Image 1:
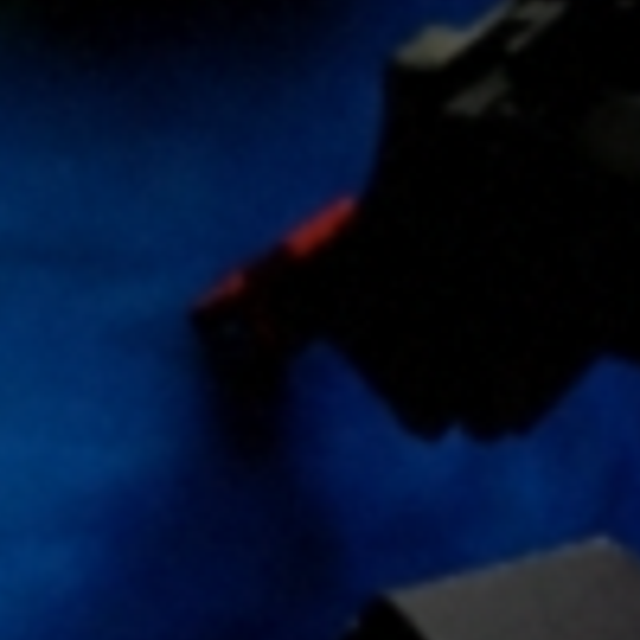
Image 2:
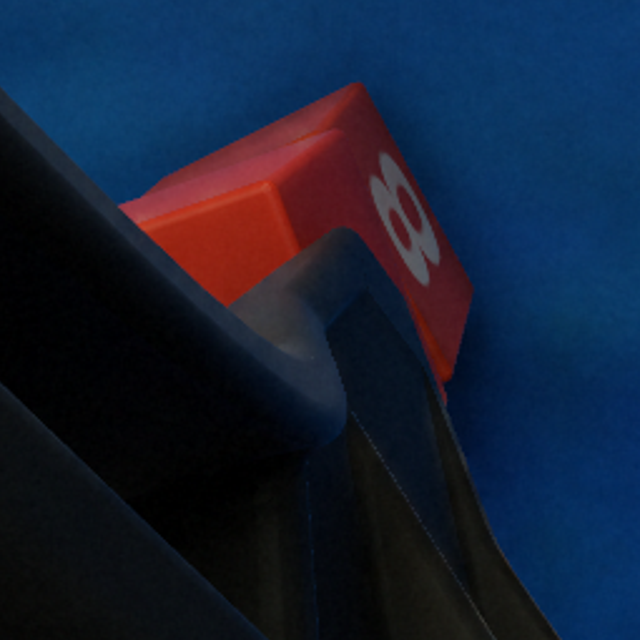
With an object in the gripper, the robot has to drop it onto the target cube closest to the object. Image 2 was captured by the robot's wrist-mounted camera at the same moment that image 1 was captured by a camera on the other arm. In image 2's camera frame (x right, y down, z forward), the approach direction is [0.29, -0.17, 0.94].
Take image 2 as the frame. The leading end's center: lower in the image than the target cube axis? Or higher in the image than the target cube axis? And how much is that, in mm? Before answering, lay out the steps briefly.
Leading end at (264, 305), target cube at (263, 311)
Gap along the axis ≈ 4.6 mm
Pushed straight on, it lands at (273, 291)
Its miss has a component of 20.8 px toward the top of the picture
Scale that way ≈ 8.96 px/mm
Offset = 20.8 / 8.96 = 2.3 mm
=> higher, 2.3 mm
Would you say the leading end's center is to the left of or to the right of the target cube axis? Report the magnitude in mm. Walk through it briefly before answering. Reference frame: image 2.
Leading end at (264, 305), target cube at (263, 311)
Gap along the axis ≈ 4.6 mm
Pushed straight on, it lands at (273, 291)
Its miss has a component of 9.2 px to the right
Scale that way ≈ 9.25 px/mm
Offset = 9.2 / 9.25 = 1.0 mm
=> right, 1.0 mm
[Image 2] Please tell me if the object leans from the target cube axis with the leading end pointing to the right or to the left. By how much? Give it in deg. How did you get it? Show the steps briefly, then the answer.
Leading end at (264, 305)
10 mm back along its center line: (237, 332)
If it were straight, that would be at (242, 339)
The difference has a component of 4.6 px to the left
At about 10.09 px/mm, that's 4.6 / 10.09 = 0.5 mm
Its tail end leans asin(0.5 / 10) = 3° that way, so its leading end points to the right
=> right, 3°
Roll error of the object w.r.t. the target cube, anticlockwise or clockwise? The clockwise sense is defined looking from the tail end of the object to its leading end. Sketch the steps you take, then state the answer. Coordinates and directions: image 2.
Across its leading end, its midline runs from (212, 171) to (315, 440)
Matched to the target cube, that would run from (198, 177) to (330, 435)
So it's rolled about 6° clockwise
=> clockwise
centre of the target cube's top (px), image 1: (285, 304)
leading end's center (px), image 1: (294, 293)
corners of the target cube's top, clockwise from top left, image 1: (230, 291), (289, 240), (337, 317), (280, 370)
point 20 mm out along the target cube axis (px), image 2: (219, 381)
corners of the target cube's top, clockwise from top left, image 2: (82, 245), (318, 128), (456, 382), (212, 483)
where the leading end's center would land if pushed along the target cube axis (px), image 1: (286, 297)
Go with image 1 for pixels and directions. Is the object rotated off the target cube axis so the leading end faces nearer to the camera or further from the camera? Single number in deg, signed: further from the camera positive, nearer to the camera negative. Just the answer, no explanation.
2
